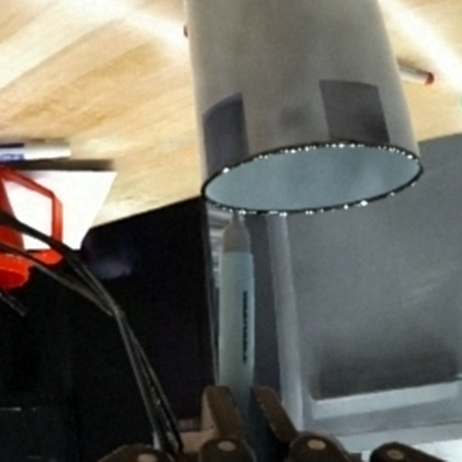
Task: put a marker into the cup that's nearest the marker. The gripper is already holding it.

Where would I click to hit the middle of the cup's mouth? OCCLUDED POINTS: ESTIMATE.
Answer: (312, 185)
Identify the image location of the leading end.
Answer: (235, 211)
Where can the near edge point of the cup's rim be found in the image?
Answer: (317, 146)
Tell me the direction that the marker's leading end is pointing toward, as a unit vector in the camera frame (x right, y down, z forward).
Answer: [0.02, -0.99, 0.11]
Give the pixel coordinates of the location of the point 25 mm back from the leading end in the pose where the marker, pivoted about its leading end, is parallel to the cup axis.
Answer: (242, 288)
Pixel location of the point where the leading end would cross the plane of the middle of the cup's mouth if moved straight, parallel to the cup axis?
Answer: (233, 191)
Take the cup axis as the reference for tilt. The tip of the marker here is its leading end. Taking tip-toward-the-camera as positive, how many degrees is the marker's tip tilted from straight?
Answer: -3.7 degrees
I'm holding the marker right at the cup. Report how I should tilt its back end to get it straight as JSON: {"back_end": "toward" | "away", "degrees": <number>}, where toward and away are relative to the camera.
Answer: {"back_end": "away", "degrees": 3.7}
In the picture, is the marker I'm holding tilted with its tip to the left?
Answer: No
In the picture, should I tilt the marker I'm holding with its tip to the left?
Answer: Yes
